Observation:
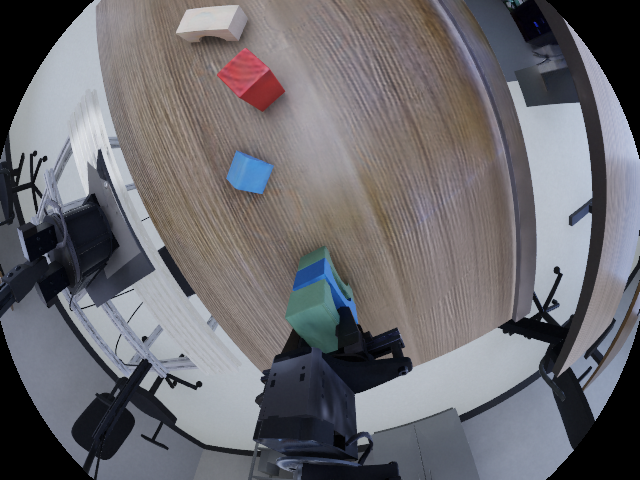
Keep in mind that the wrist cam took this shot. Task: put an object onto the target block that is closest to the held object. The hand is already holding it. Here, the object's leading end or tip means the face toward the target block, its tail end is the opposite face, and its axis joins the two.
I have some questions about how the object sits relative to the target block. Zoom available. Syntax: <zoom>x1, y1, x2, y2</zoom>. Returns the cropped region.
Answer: <zoom>250, 220, 390, 360</zoom>
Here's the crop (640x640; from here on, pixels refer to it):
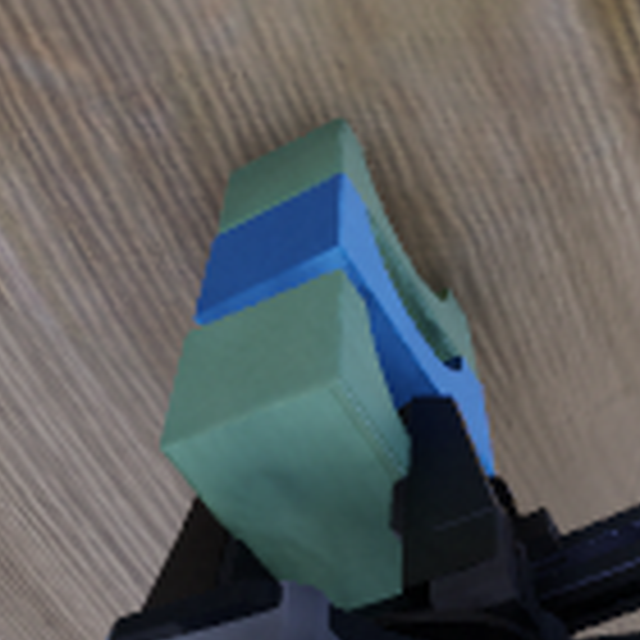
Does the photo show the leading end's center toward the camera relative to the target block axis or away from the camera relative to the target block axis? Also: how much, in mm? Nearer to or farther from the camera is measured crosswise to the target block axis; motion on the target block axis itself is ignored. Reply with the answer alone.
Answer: Away, 2.1 mm
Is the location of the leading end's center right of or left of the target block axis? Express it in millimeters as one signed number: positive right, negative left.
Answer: -0.6
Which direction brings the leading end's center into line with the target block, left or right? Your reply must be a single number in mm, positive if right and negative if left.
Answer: 0.6
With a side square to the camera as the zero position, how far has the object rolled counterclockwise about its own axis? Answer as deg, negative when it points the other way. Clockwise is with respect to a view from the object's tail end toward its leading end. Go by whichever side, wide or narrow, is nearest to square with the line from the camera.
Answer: 29
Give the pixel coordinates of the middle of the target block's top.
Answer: [351, 405]
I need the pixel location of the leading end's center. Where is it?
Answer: [348, 425]
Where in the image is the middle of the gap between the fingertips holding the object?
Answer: [358, 468]
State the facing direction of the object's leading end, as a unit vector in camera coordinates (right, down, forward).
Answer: [0.04, -0.37, 0.93]
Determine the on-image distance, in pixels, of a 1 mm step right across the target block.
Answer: 5.6
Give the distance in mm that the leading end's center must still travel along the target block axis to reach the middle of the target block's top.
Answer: 3.2 mm
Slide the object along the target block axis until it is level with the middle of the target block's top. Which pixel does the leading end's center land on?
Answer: [348, 414]
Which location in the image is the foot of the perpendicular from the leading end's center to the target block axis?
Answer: [351, 416]
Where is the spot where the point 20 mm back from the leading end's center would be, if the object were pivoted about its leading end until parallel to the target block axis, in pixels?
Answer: [346, 502]
